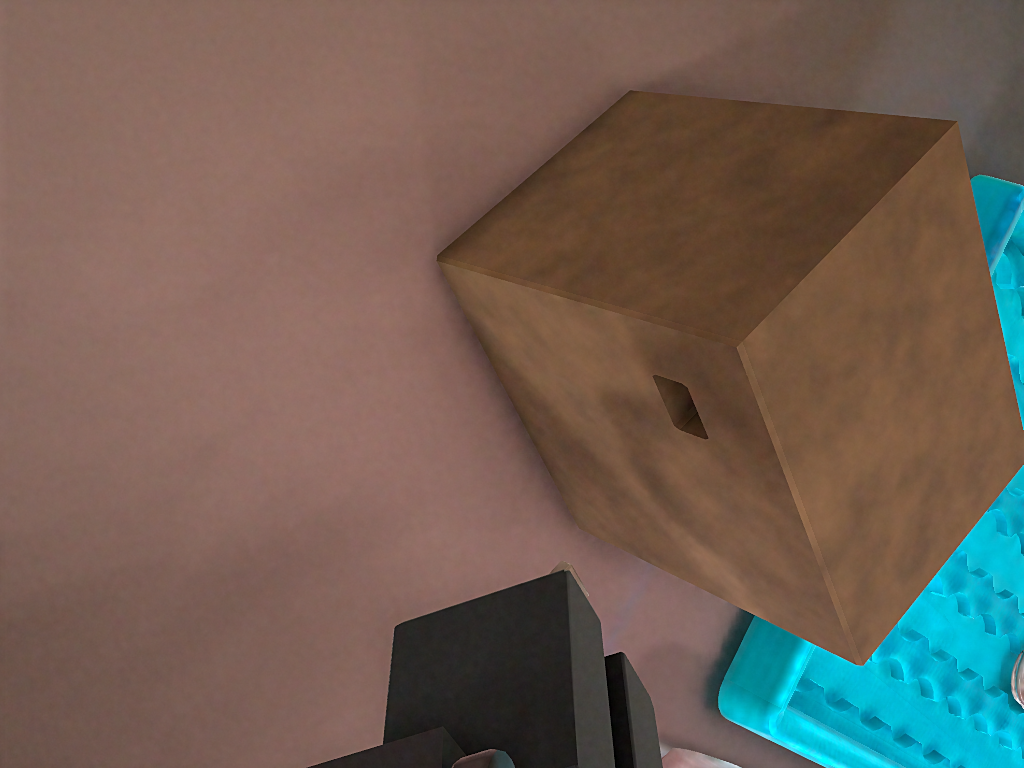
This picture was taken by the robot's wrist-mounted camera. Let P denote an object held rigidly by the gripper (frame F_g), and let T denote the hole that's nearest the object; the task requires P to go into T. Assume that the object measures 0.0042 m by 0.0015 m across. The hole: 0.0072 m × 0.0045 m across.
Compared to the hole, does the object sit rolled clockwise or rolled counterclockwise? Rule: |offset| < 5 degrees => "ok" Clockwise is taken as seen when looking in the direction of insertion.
ok
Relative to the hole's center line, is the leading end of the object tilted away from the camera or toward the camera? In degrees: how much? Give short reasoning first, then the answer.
If it were straight, the object would be seen about 73° from end-on
It's seen about 72° from end-on
Its tail end leans 73 - 72 = 1° toward the camera, so its leading end points away from the camera
=> Away, 1 degree
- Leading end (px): [576, 577]
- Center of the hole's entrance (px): [680, 407]
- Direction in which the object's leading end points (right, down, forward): [0.66, -0.64, 0.38]
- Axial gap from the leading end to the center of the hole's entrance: 18.9 mm
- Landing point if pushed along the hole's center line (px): [711, 434]
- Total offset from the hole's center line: 3.8 mm
